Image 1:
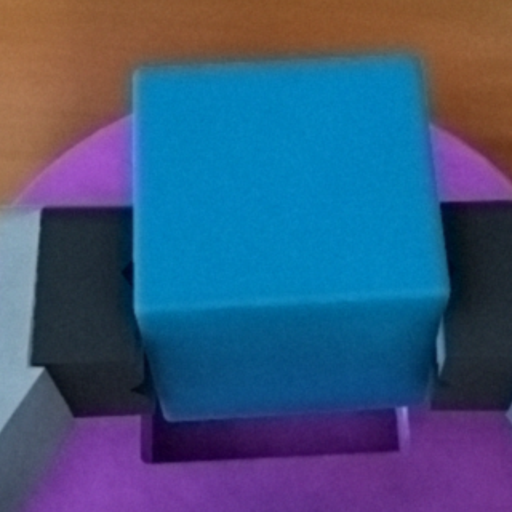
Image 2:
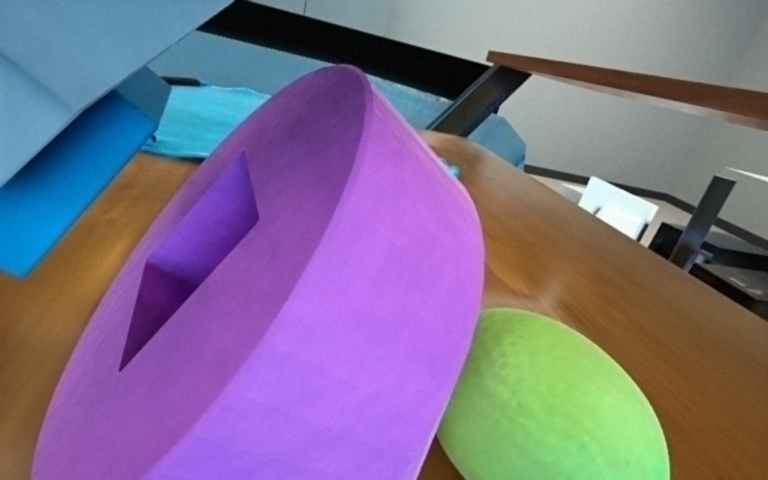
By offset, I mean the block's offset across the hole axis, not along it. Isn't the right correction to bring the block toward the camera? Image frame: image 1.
No
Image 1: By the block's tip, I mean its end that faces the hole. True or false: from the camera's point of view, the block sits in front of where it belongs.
True
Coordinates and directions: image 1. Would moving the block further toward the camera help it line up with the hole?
No
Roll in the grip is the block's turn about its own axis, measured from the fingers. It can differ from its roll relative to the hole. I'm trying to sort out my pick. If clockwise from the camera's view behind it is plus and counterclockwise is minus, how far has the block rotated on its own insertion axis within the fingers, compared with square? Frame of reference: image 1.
-3°
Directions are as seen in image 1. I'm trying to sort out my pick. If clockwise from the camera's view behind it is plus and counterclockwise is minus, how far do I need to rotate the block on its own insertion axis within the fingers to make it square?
3°
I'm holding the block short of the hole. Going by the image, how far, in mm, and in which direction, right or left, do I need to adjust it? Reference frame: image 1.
2.2 mm, left
